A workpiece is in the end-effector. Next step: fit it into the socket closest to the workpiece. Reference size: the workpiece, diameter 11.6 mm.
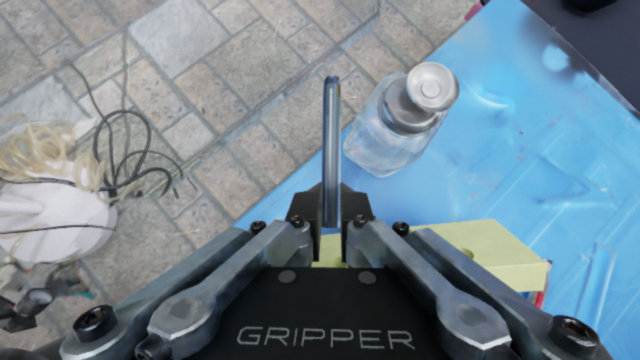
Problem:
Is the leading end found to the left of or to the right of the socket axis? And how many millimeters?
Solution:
0.3 mm right
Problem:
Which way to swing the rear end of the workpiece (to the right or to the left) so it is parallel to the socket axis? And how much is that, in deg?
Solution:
10.1° left
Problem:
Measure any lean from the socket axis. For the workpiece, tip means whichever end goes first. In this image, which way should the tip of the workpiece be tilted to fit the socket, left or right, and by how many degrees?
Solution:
Right, 10.1 degrees
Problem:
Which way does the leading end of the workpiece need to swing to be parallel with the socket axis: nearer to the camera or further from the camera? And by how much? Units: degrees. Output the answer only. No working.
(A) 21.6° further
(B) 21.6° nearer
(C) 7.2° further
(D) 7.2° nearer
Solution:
A
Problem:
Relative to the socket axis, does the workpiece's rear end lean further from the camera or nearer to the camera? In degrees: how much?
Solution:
21.6° further
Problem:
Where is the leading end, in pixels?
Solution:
(330, 226)
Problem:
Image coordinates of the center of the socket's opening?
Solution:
(336, 263)
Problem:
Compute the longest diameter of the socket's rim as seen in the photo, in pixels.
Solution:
22
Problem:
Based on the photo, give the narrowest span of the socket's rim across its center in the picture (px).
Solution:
14
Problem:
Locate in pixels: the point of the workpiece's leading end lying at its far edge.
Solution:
(330, 225)
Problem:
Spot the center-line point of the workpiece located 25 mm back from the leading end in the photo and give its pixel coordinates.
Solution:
(331, 184)
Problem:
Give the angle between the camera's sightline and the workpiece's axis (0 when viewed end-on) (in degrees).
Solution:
81.9
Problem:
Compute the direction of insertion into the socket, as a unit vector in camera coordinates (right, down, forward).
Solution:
[0.16, 0.93, 0.32]
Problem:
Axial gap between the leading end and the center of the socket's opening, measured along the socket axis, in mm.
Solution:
27.2 mm
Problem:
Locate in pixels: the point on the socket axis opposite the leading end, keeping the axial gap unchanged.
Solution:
(330, 226)
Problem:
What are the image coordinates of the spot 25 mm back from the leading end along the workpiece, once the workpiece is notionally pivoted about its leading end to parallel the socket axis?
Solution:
(324, 188)
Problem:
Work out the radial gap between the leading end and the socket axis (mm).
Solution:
0.3
